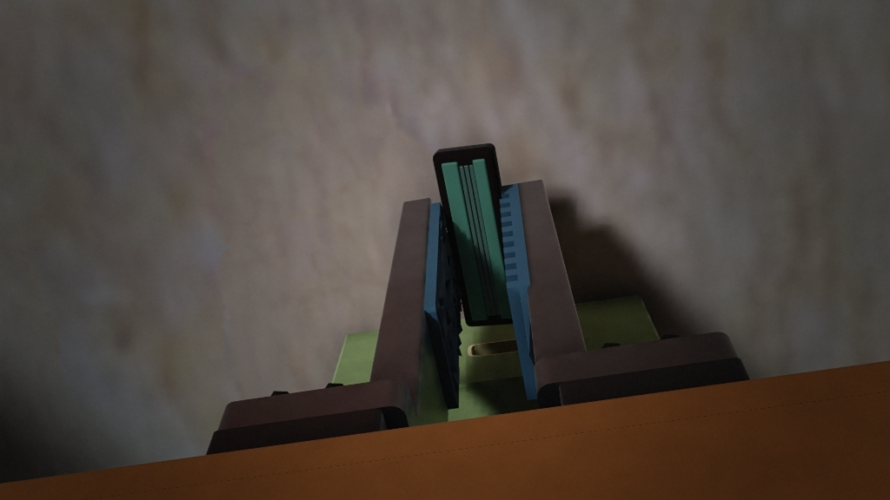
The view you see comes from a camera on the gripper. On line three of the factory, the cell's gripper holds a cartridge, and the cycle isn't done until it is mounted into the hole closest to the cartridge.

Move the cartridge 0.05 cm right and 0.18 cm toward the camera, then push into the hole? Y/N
No. That move goes the wrong way. Tilt the cartridge's tail end 4.1° away from the camera, pivoting on its leading end. Roll it 10.9° counterclockwise, as seen from its tail end. Shift the cartridge 0.05 cm right and 0.18 cm away from the camera. Then guide it straight in.
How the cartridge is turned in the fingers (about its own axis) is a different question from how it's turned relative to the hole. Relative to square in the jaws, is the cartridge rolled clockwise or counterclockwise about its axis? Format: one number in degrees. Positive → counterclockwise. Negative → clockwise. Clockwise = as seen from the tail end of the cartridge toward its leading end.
-9.7
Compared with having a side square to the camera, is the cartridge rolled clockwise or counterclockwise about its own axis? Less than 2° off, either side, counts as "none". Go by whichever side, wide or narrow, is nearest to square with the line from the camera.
Clockwise
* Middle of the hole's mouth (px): (501, 347)
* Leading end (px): (495, 322)
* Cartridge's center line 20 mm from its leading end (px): (479, 238)
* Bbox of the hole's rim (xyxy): [471, 338, 532, 355]
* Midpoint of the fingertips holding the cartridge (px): (481, 241)
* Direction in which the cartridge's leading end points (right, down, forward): [0.18, 0.90, 0.39]
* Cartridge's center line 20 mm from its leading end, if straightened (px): (482, 235)
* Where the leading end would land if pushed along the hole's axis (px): (499, 351)
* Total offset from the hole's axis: 0.19 cm
